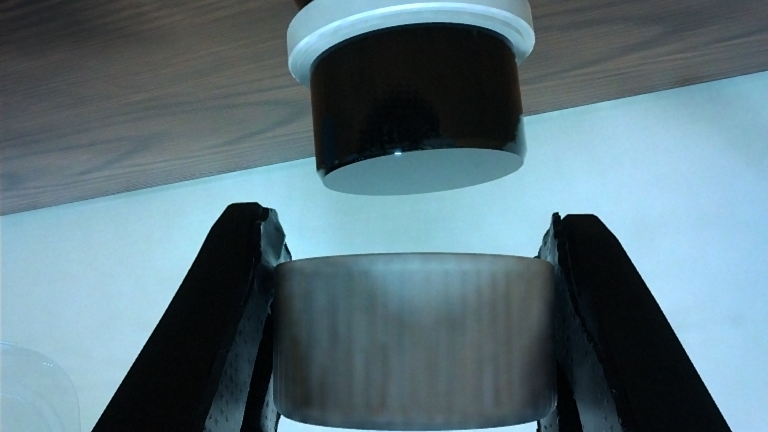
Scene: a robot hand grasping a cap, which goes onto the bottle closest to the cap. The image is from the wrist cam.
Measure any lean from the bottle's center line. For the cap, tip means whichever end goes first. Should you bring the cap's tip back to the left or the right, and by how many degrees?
The left, 5°
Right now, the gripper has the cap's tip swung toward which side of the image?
Right
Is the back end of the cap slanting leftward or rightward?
It slants leftward.
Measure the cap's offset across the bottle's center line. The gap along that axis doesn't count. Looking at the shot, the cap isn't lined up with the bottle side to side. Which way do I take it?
Right
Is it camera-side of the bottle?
Yes.
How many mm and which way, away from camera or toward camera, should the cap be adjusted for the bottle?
4 mm away from the camera.
